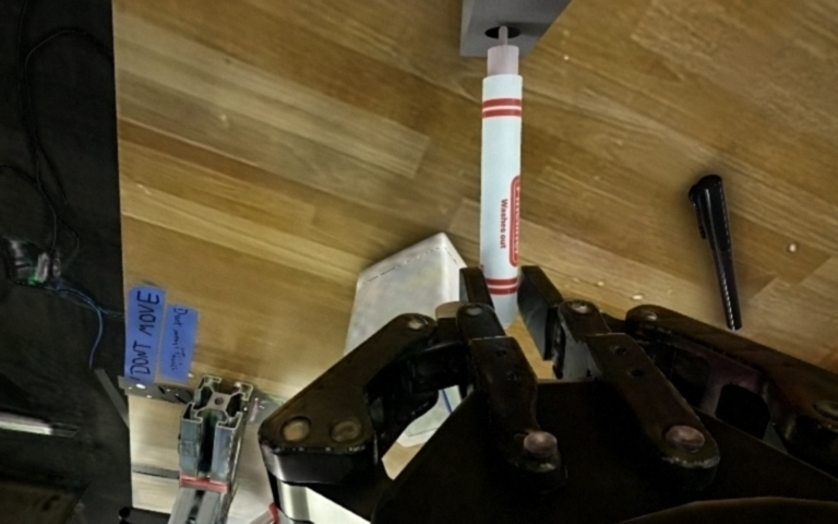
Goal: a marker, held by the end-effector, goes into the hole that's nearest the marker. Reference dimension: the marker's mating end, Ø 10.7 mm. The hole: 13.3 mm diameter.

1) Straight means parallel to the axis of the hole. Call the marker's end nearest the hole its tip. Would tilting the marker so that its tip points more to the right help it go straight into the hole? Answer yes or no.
yes

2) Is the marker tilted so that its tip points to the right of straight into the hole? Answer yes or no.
no

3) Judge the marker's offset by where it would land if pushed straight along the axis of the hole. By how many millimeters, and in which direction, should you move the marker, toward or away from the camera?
7 mm away from the camera
